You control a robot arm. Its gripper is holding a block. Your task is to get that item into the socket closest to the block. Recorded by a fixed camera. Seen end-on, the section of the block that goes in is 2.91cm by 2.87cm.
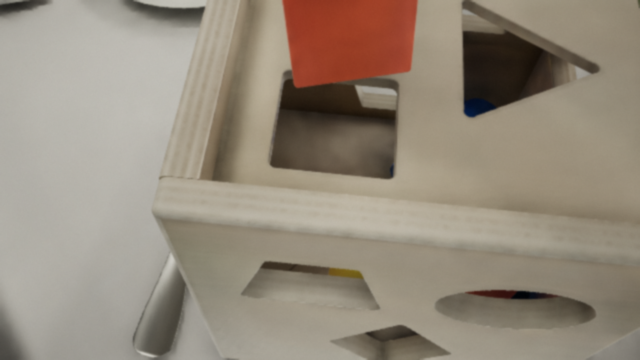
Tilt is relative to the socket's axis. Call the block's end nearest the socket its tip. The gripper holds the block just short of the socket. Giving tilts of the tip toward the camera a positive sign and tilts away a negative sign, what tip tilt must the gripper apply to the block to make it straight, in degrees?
-4°
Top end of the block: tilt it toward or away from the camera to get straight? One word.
toward
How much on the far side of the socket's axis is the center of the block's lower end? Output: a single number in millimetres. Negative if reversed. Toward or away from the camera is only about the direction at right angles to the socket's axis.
7.4
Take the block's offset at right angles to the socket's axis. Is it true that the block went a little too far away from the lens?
Yes
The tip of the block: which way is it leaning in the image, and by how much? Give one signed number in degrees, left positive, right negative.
-5°
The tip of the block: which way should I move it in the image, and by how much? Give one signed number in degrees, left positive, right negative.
5°
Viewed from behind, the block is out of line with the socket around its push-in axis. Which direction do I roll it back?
Clockwise
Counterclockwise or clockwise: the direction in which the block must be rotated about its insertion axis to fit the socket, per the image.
clockwise
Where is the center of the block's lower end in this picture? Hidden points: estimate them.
[344, 41]
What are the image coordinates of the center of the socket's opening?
[336, 121]
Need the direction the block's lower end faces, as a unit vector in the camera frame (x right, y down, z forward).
[0.06, 0.56, 0.83]
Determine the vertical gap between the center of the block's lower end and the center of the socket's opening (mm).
24.6 mm
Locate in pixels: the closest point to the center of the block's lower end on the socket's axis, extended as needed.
[341, 63]
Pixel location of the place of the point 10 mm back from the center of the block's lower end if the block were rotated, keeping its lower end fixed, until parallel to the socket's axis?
[347, 12]
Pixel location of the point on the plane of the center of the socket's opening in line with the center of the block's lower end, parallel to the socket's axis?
[338, 101]
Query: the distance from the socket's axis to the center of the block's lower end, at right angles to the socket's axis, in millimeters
7.4 mm
